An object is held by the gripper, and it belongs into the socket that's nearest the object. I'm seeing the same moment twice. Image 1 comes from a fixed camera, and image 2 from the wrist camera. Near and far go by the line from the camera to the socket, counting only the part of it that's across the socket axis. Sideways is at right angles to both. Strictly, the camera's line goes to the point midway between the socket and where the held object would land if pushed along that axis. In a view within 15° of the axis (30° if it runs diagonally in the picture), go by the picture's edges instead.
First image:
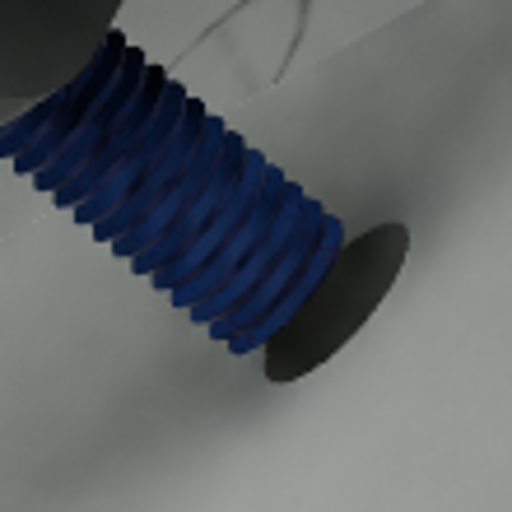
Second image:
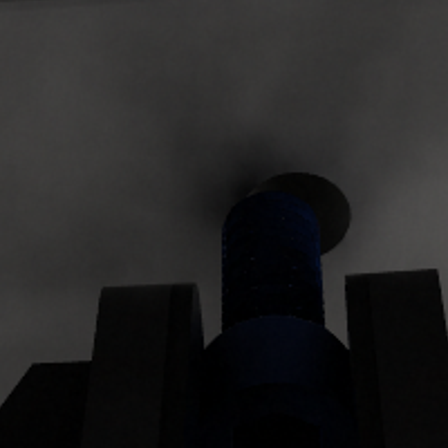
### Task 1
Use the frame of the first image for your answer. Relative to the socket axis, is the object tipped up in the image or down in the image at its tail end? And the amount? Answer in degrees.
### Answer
Up, 1.8°

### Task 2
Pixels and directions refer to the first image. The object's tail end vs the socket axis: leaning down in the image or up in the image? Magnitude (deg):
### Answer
Up, 1.8°

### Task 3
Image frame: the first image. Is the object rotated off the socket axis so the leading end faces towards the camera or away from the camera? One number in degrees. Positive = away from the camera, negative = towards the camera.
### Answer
-2.3

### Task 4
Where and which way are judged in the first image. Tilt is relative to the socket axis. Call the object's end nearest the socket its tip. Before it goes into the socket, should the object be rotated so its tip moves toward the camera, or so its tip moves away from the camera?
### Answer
It should be rotated so its tip moves away from the camera.

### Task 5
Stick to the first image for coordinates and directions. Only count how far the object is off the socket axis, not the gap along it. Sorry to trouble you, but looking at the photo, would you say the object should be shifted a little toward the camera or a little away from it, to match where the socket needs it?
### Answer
toward

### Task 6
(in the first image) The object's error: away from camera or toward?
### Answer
Away from the camera.
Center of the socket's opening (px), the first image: [333, 301]
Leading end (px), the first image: [286, 288]
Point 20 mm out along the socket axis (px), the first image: [15, 48]
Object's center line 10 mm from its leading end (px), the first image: [133, 158]
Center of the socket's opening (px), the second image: [295, 218]
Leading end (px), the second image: [270, 227]
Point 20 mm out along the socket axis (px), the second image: [307, 380]
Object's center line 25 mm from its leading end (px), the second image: [276, 425]
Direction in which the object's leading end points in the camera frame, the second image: [-0.04, -0.47, 0.88]
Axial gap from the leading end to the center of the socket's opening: 0.15 cm
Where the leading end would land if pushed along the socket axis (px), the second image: [269, 215]
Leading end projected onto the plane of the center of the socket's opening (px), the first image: [309, 307]
